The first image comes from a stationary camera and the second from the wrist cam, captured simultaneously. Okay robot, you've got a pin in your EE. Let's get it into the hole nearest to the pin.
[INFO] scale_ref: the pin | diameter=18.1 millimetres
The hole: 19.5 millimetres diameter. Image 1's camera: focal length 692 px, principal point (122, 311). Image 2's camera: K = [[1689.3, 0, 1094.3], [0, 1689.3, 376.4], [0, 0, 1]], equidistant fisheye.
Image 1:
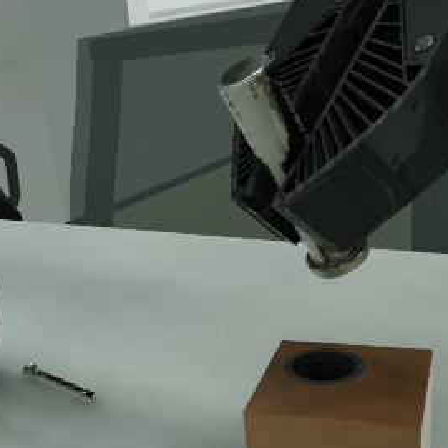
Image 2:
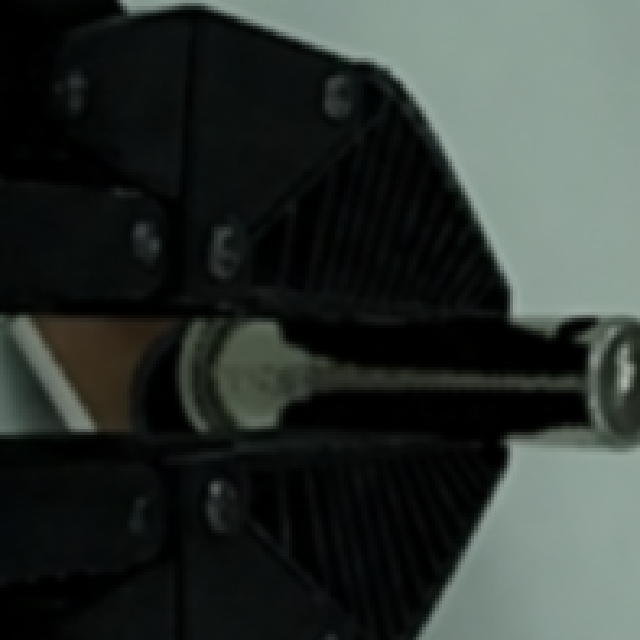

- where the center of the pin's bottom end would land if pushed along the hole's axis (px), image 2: (182, 374)
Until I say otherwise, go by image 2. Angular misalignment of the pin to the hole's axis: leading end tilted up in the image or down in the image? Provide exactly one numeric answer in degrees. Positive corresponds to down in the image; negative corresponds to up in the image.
-1
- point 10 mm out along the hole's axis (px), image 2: (222, 403)
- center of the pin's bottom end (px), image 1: (339, 257)
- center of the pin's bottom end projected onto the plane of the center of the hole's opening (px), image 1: (342, 365)
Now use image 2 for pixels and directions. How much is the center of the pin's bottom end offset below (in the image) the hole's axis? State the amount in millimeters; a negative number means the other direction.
-4.0
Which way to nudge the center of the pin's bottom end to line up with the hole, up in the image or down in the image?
down
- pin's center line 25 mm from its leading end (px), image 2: (366, 376)
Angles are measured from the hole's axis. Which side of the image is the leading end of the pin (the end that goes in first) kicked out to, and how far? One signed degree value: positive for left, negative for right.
28°
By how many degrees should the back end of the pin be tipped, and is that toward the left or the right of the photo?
28°, toward the left.
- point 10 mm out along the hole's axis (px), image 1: (322, 336)
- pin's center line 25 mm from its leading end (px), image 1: (305, 191)
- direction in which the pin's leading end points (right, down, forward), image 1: [0.53, 0.67, 0.52]
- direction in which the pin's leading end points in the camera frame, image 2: [-0.93, -0.02, 0.36]
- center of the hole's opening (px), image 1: (323, 365)
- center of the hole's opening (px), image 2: (209, 402)
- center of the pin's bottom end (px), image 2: (230, 372)
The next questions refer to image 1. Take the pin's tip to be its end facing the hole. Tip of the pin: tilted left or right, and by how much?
Right by 20°
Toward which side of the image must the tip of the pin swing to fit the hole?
Left
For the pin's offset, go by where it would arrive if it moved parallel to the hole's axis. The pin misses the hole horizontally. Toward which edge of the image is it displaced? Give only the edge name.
right
